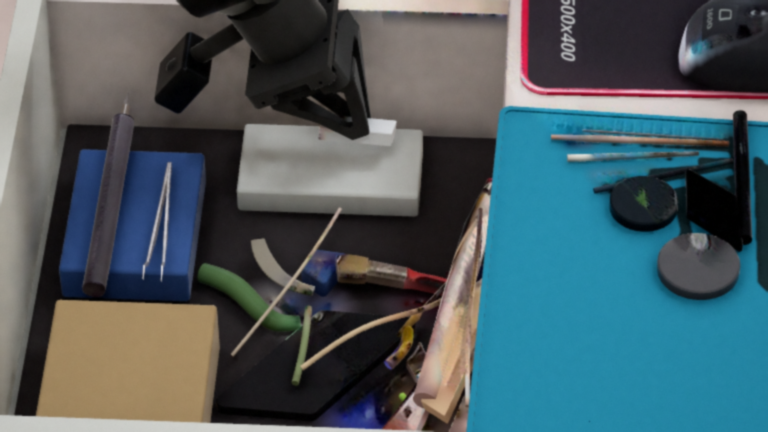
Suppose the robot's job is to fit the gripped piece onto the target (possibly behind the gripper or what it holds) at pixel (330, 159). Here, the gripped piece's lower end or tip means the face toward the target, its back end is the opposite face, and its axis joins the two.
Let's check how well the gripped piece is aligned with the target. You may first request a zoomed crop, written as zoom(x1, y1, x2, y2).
zoom(200, 0, 560, 360)
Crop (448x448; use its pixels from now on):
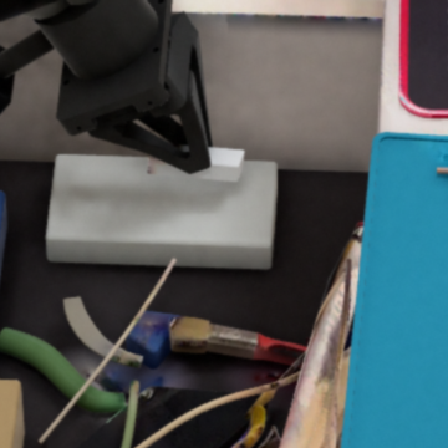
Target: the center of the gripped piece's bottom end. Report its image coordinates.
[195, 170]
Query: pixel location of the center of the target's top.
[162, 198]
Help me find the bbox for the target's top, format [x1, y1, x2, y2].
[45, 152, 276, 244]
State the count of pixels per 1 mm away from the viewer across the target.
1.2
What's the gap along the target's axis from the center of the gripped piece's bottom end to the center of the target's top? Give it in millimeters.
19 mm
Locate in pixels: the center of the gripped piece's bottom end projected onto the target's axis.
[161, 174]
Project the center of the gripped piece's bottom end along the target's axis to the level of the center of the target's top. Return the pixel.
[195, 193]
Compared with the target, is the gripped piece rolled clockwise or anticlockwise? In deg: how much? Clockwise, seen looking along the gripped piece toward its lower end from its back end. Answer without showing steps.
0.3° clockwise
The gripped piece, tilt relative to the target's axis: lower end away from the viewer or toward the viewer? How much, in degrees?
1.0° away
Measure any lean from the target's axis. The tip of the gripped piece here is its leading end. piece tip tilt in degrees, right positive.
-4.4
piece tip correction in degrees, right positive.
4.4
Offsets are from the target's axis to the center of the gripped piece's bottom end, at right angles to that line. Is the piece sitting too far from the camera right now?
Yes
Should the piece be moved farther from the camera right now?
No
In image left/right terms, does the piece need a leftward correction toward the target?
Yes
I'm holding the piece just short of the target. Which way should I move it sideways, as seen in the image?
Left.
